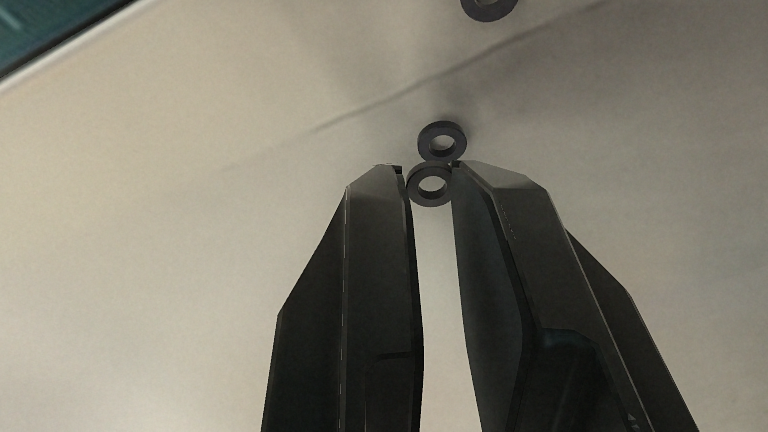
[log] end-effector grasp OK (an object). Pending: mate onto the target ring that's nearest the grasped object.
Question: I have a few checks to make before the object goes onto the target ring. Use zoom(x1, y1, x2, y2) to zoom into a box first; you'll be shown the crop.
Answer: zoom(370, 100, 490, 220)
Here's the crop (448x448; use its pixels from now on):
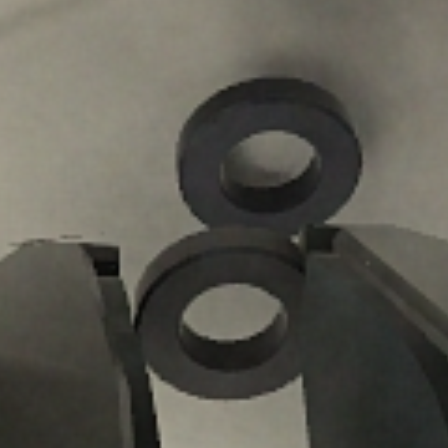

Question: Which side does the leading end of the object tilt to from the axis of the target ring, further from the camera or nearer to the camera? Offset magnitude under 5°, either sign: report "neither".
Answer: neither

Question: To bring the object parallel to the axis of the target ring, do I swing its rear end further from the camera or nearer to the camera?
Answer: Further

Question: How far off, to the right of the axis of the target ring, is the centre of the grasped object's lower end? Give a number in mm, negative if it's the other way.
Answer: -3

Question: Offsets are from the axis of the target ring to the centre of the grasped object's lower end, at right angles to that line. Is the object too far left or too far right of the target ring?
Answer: left

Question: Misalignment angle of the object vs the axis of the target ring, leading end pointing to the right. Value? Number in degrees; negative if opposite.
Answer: 1
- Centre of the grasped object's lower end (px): (229, 301)
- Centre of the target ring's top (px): (270, 173)
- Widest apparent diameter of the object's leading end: 196 px
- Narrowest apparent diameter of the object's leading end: 153 px
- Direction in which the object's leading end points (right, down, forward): [-0.02, -0.66, 0.75]
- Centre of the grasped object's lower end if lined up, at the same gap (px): (290, 289)
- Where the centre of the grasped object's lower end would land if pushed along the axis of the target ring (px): (212, 184)
